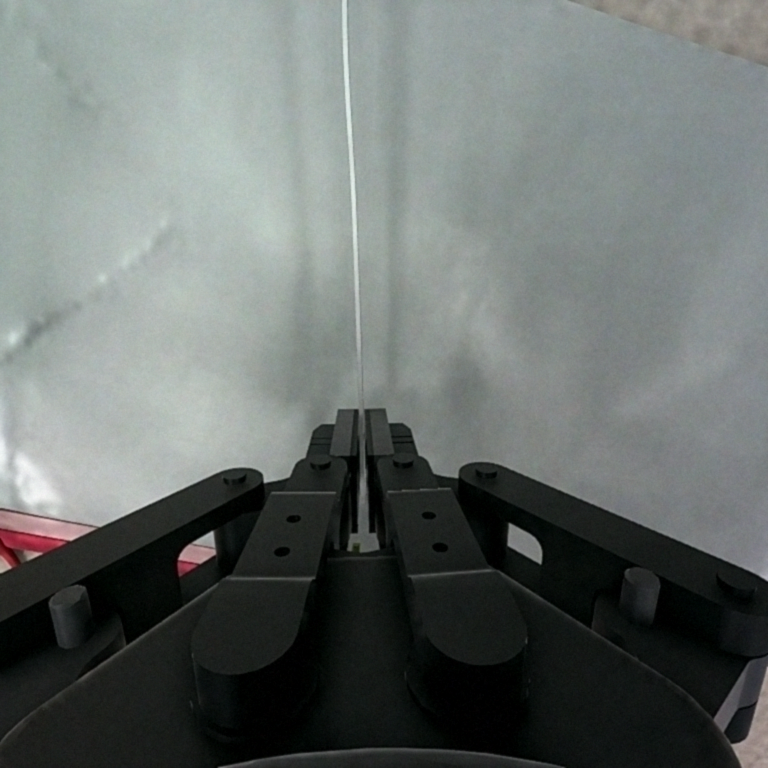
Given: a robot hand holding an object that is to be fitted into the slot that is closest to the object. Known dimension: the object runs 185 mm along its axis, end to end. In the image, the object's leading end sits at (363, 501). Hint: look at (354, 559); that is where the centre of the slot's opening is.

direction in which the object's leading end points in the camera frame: [0.01, 0.94, 0.33]
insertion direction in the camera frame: [-0.01, 0.94, 0.33]
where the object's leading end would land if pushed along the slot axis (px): (363, 548)
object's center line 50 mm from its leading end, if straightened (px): (362, 357)

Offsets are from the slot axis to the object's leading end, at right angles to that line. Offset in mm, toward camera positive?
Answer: -5.5 mm

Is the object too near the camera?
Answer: No
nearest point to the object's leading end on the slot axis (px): (354, 510)

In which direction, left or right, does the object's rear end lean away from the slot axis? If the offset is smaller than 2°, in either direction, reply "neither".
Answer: neither

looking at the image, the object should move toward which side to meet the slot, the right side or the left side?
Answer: the left side
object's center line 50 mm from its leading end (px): (358, 358)
